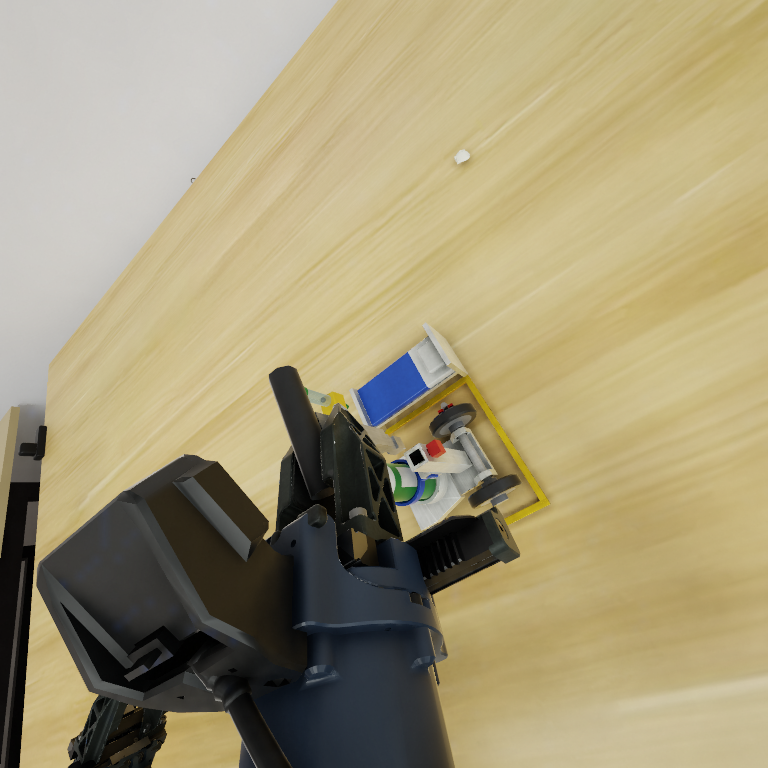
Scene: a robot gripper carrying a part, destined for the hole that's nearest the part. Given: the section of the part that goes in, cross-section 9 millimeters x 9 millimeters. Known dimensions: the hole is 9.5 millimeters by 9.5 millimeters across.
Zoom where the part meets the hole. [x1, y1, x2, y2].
[360, 410, 460, 510]
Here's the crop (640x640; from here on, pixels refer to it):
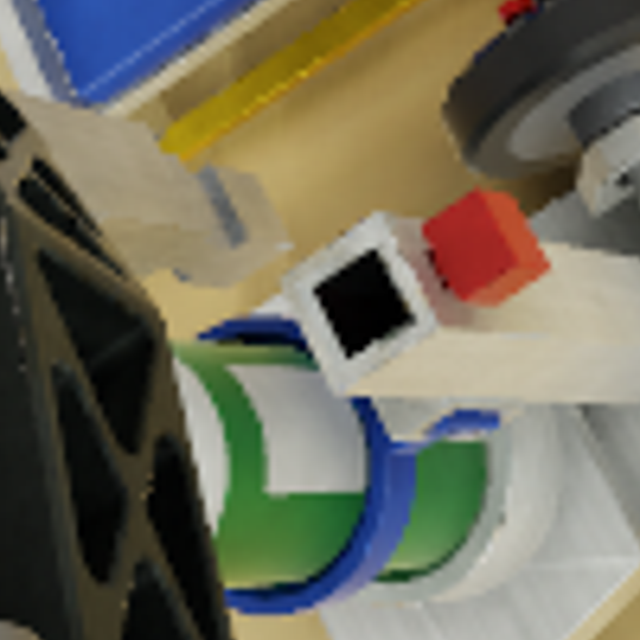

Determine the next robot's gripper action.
Swing the part's rear end 5° farther from the camera, pivoting on its leading end. Move the part 5.9 mm down in the image and 3.8 mm closer to the camera. Then push it straight in.
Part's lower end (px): [256, 234]
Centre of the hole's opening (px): [355, 302]
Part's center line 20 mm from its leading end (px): [173, 219]
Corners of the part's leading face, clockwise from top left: [214, 222], [268, 187], [298, 246], [244, 281]
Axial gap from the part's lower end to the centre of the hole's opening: 17.3 mm
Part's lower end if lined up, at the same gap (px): [280, 295]
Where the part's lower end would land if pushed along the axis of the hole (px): [331, 245]
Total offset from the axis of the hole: 7.0 mm
